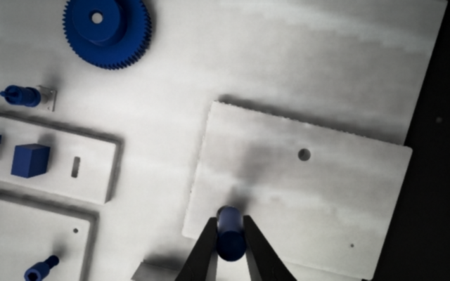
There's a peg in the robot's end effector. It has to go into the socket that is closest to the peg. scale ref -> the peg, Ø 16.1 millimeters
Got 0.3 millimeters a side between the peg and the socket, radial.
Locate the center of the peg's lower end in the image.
[230, 217]

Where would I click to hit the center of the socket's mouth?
[227, 216]

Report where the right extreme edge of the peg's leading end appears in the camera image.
[241, 217]

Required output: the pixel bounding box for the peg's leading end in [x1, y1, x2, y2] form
[219, 206, 241, 228]

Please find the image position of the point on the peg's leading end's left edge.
[219, 217]

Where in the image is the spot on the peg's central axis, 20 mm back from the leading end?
[230, 226]

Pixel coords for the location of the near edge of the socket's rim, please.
[227, 205]

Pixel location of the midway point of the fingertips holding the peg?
[228, 222]

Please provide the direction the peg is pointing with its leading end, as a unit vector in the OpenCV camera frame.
[0.02, 0.03, 1.00]

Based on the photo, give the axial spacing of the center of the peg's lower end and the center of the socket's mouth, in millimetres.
2 mm

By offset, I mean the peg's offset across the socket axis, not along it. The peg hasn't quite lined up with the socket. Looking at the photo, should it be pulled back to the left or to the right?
It should be pulled back to the left.

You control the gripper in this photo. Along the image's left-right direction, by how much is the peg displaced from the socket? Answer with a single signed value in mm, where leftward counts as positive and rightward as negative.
-2 mm

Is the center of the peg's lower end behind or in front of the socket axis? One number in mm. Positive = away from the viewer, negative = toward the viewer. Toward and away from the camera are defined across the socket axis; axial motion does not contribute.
0

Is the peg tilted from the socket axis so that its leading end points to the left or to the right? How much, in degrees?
0°

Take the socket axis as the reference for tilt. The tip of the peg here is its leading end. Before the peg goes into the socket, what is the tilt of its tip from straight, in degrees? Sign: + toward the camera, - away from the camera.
-7°

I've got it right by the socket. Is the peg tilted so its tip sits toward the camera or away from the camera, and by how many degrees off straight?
Tip away from the camera, 7°
